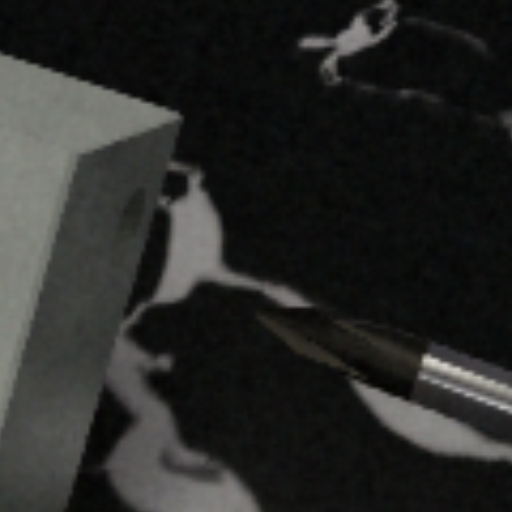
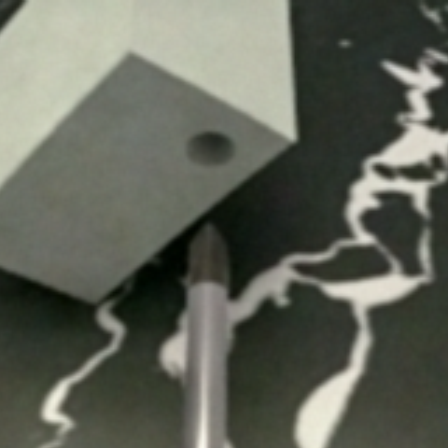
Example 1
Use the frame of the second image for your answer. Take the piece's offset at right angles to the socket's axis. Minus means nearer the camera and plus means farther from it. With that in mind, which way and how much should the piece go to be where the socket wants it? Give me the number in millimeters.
-5 mm
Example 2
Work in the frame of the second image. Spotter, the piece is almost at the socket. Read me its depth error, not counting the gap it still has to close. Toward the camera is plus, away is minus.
-5 mm
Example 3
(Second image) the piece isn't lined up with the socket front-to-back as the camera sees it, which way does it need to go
forward, toward the camera
